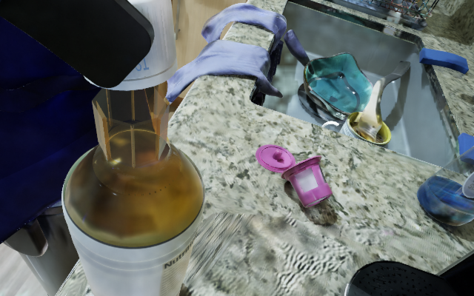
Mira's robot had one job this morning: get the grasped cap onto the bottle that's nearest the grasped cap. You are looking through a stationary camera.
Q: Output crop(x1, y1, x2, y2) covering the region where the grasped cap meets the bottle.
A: crop(30, 0, 180, 150)
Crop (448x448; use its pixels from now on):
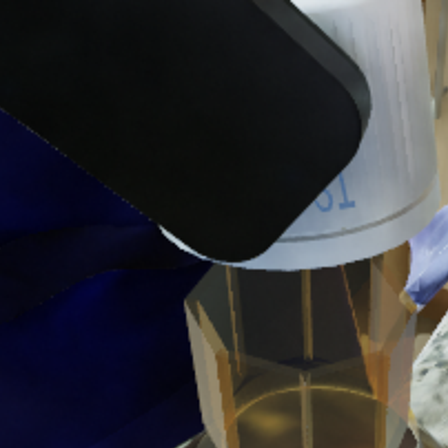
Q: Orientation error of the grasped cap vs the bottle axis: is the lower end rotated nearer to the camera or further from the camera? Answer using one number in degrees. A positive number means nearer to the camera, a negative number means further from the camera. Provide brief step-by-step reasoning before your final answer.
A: If it were straight, the grasped cap would be seen about 56° from end-on
It's seen about 64° from end-on
Its upper end leans 64 - 56 = 8° further from the camera, so its lower end points nearer to the camera
=> +8
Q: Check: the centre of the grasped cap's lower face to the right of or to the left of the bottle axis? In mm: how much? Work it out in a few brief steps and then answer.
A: Lower end at [302, 199], bottle at [304, 302]
Gap along the axis ≈ 13.4 mm
Pushed straight on, it lands at [305, 290]
Its miss has a component of 1.3 px to the right
Scale that way ≈ 8.59 px/mm
Offset = 1.3 / 8.59 = 0.2 mm
=> Right, 0.2 mm
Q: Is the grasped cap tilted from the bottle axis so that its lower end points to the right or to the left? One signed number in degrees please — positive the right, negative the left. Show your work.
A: Lower end at [302, 199]
10 mm back along its center line: [285, 112]
If it were straight, that would be at [299, 118]
The difference has a component of 14.3 px to the left
At about 10.02 px/mm, that's 14.3 / 10.02 = 1.4 mm
Its upper end leans asin(1.4 / 10) = 8° that way, so its lower end points to the right
=> +8
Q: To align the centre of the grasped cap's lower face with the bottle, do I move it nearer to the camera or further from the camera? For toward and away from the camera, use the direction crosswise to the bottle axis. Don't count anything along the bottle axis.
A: Nearer
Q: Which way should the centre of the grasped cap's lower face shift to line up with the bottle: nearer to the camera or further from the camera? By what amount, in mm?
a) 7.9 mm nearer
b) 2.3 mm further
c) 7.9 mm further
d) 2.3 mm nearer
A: d
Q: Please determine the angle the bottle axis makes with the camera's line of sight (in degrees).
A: 50°
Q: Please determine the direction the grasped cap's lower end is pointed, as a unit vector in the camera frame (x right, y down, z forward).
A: [-0.04, 0.75, 0.66]
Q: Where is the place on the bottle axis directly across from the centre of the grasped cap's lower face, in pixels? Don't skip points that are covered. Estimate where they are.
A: [301, 210]
